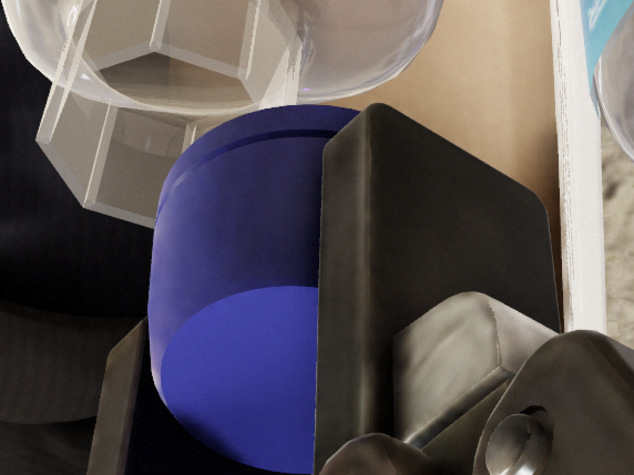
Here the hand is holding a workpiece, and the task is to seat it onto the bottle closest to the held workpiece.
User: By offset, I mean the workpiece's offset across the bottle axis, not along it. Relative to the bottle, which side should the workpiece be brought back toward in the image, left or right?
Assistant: Left
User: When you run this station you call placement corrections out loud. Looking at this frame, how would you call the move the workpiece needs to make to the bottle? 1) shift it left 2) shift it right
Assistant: 1
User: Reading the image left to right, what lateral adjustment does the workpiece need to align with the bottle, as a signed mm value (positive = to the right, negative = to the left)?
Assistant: -16.4 mm
